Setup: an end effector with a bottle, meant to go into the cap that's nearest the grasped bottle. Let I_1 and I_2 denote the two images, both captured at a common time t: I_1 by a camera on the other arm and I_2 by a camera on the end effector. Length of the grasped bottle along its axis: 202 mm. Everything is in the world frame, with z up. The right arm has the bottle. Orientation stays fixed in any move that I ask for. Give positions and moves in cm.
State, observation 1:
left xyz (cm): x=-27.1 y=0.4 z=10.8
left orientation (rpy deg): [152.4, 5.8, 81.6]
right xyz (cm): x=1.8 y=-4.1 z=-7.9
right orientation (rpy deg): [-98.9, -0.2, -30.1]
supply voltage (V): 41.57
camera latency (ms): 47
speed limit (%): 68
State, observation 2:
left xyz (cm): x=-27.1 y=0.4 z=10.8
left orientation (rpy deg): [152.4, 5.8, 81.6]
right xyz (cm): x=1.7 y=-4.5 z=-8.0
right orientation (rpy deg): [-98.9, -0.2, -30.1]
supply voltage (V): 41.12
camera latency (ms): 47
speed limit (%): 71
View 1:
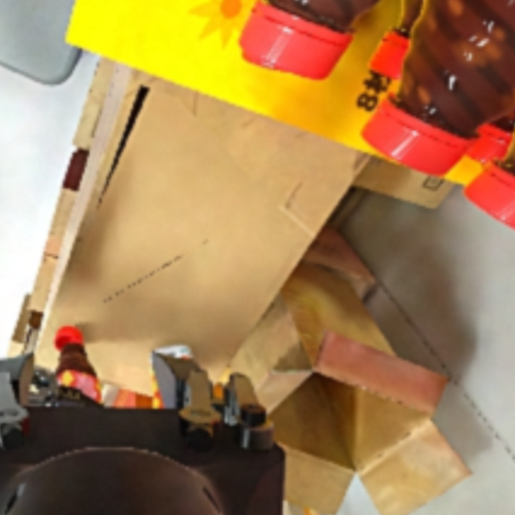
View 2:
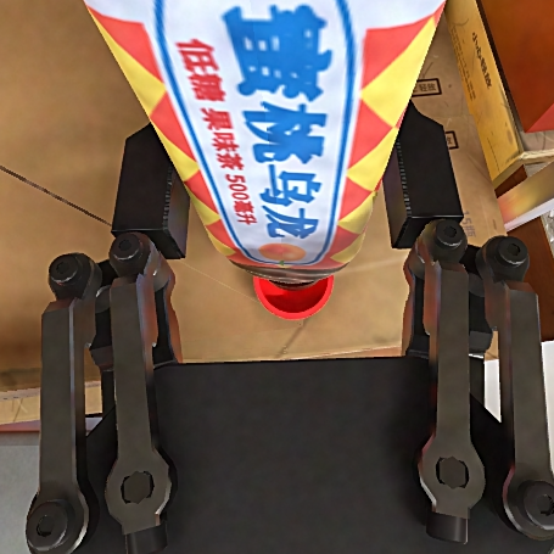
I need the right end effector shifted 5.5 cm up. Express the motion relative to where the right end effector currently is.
x=0.0 y=0.0 z=5.5
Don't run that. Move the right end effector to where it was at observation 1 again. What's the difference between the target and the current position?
x=0.1 y=0.4 z=0.1
